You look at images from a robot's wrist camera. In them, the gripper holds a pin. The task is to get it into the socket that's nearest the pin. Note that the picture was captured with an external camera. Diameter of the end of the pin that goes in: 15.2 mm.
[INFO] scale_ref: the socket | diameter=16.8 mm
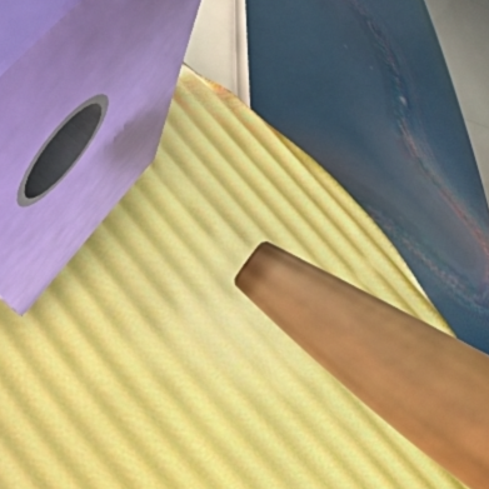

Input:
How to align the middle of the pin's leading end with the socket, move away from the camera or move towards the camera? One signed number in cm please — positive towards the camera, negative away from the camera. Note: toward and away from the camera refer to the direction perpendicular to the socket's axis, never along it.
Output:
0.6
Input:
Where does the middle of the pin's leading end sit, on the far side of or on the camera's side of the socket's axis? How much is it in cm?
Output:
far side, 0.6 cm
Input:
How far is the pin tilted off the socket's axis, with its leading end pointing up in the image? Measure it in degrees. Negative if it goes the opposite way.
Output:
0
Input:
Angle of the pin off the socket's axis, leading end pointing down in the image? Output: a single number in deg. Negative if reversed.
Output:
0
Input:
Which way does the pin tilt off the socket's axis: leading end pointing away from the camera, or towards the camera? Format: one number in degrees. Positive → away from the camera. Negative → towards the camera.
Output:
8
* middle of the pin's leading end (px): [247, 260]
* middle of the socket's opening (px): [64, 151]
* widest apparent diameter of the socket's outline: 118 px
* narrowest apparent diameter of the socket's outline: 32 px
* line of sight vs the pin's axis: 87°
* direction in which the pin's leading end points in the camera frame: [-0.80, -0.56, 0.22]
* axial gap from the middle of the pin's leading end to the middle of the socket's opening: 3.0 cm
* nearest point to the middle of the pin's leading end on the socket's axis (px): [235, 283]
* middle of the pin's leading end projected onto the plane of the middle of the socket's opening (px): [87, 139]
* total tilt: 8°
